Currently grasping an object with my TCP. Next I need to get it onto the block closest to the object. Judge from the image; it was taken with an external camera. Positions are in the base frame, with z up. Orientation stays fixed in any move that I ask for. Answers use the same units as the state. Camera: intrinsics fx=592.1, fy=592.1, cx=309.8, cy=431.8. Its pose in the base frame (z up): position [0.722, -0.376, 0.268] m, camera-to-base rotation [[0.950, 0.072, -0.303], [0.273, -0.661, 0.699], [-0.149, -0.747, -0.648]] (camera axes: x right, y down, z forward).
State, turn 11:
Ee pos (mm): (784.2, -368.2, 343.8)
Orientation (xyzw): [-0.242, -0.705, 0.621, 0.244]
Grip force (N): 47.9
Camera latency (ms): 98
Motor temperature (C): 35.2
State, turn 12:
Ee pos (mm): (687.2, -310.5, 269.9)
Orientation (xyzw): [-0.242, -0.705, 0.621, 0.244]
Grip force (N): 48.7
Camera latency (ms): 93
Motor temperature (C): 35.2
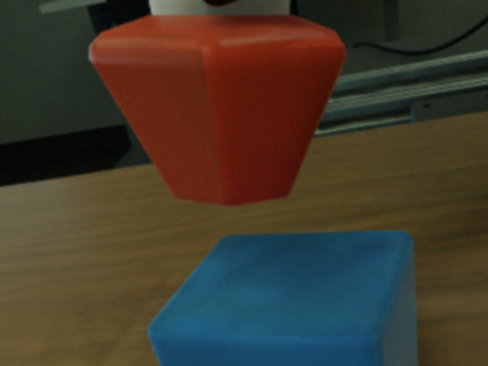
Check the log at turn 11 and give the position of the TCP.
(784.2, -368.2, 343.8)

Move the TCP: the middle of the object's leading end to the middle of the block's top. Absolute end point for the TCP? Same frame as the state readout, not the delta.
(691.7, -310.3, 258.8)

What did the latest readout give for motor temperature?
35.2 C
